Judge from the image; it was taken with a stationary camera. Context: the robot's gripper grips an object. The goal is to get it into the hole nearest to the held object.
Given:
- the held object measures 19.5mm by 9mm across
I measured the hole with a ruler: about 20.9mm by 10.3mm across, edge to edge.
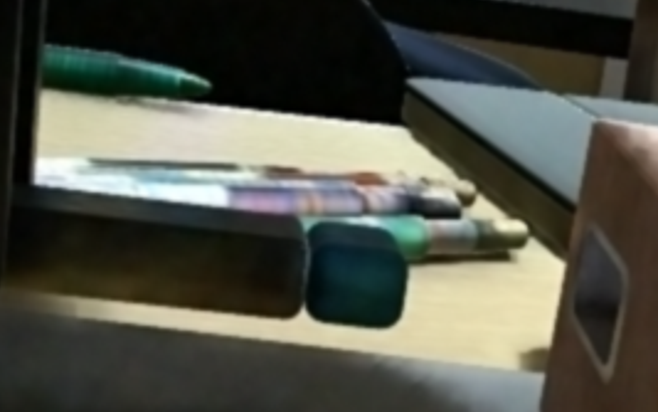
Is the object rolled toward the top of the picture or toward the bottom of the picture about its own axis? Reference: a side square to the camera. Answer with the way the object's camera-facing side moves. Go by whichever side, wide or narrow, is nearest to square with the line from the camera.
down
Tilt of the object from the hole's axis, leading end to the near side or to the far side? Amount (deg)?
near side, 1°
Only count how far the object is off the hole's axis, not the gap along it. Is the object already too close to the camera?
No
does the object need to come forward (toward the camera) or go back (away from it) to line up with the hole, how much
forward, 12.0 mm
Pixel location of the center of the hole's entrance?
(597, 294)
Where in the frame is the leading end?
(400, 278)
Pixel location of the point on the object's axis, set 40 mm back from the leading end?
(42, 237)
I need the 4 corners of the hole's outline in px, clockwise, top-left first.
(588, 224), (624, 278), (606, 372), (572, 309)
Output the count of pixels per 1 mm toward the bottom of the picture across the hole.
9.2
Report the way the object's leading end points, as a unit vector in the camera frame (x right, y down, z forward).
[0.97, 0.14, 0.18]
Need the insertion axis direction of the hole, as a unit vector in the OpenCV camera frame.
[0.97, 0.15, 0.19]
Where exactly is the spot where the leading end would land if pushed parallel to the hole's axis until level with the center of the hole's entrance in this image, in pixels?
(572, 300)
